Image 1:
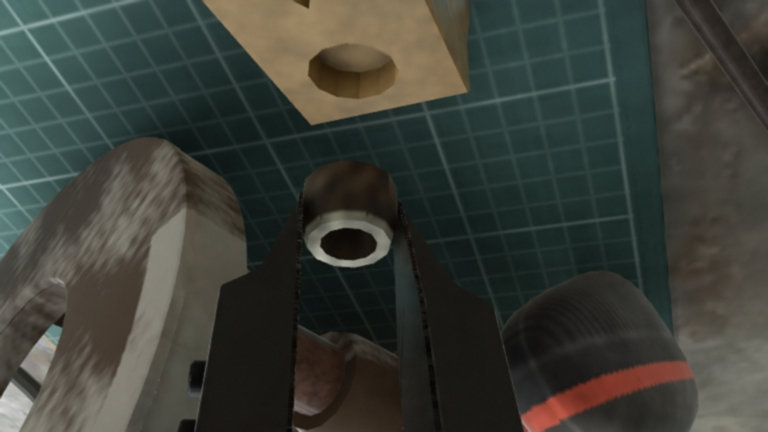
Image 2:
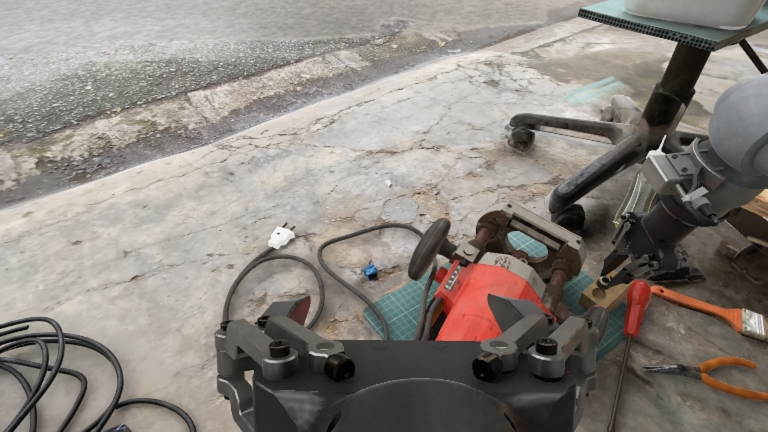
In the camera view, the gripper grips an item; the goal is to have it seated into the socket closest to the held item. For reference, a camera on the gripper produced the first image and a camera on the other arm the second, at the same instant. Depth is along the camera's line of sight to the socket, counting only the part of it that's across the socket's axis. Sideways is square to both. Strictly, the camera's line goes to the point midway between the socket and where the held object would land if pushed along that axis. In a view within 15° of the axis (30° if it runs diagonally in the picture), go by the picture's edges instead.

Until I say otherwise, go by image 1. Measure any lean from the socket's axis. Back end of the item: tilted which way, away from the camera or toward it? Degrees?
Toward the camera, 12°
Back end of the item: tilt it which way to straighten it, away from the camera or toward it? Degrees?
Away from the camera, 12°
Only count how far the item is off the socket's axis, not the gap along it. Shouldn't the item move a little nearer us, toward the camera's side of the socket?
No
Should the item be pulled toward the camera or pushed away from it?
pushed
